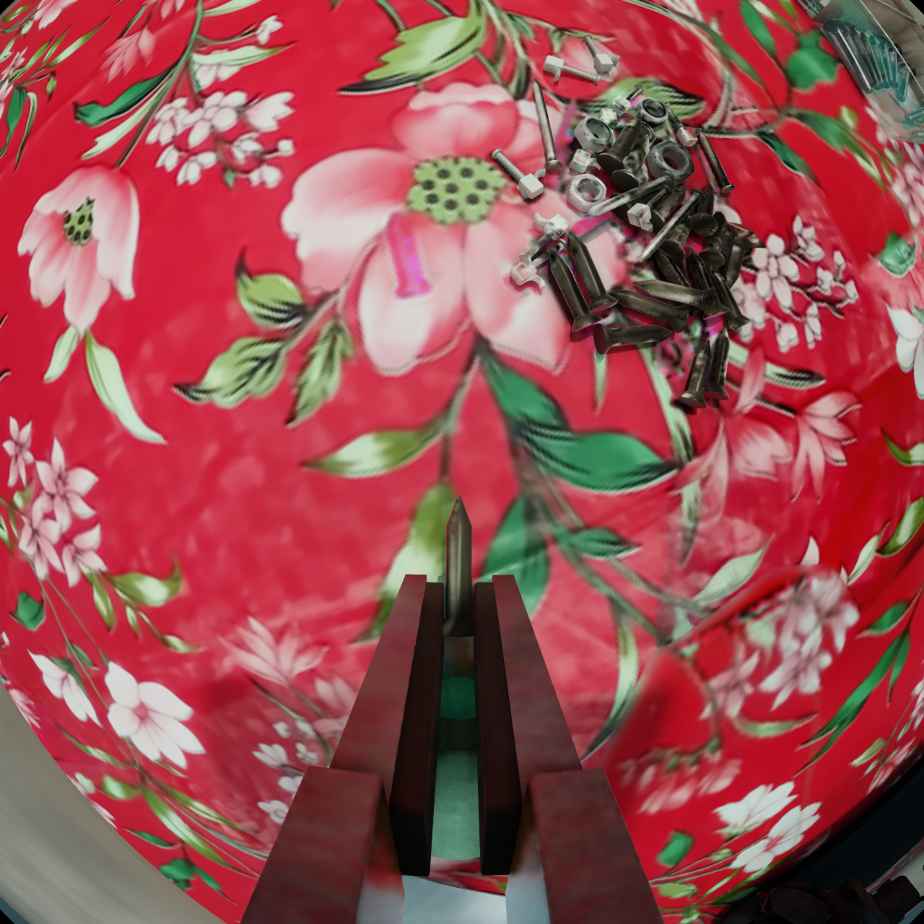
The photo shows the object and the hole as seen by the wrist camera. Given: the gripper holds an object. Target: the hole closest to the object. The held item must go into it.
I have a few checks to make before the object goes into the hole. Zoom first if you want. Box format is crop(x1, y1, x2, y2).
crop(310, 460, 650, 800)
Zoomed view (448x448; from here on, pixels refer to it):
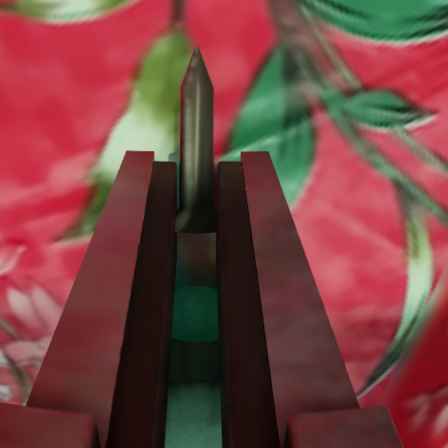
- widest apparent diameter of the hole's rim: 95 px
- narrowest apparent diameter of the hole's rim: 55 px
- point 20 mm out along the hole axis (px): [199, 167]
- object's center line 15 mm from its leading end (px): [196, 115]
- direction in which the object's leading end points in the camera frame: [0.00, 0.97, -0.22]
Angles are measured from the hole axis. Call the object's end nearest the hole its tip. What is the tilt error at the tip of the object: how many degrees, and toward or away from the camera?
21° toward the camera
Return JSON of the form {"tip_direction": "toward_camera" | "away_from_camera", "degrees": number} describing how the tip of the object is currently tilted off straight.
{"tip_direction": "toward_camera", "degrees": 21}
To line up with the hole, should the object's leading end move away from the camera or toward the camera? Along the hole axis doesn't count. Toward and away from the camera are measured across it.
toward
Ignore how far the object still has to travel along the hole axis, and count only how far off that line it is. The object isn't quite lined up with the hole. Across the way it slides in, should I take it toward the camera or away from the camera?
toward
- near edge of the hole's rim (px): [196, 342]
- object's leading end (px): [196, 228]
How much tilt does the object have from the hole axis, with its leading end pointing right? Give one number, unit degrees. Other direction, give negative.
1
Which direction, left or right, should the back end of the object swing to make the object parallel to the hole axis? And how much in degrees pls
right, 1°
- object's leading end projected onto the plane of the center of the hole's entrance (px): [195, 271]
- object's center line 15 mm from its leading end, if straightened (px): [198, 122]
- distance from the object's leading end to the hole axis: 0.0093 m
